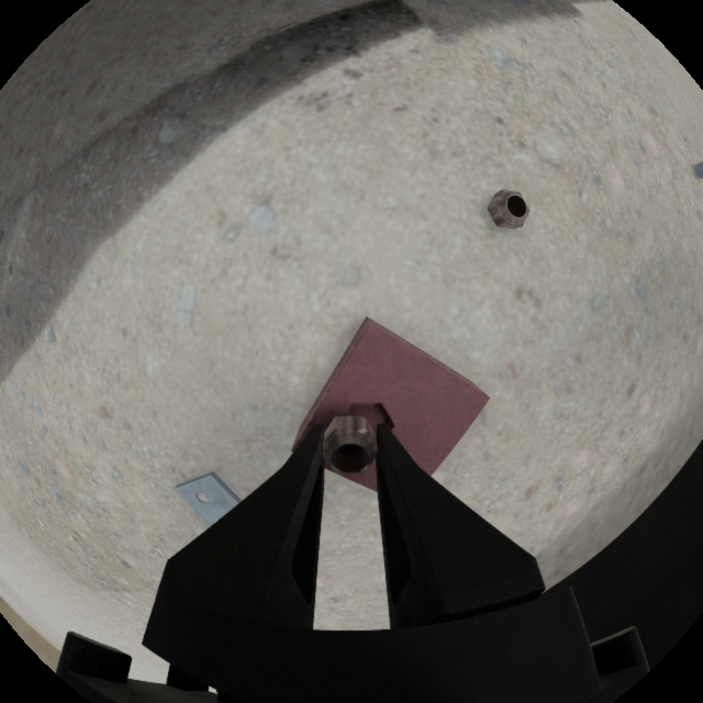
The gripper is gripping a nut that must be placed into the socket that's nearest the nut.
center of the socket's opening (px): [366, 425]
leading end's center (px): [349, 436]
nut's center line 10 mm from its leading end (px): [349, 450]
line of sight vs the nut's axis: 31°
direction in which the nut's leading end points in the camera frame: [-0.01, -0.25, 0.97]
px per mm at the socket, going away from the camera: 1.9
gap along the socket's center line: 24 mm
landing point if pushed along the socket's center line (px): [349, 411]
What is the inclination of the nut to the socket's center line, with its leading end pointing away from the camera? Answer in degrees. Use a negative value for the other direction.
-1
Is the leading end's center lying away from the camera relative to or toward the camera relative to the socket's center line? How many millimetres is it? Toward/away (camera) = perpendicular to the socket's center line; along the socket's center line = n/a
8 mm toward
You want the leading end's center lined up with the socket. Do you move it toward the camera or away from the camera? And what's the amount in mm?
8 mm away
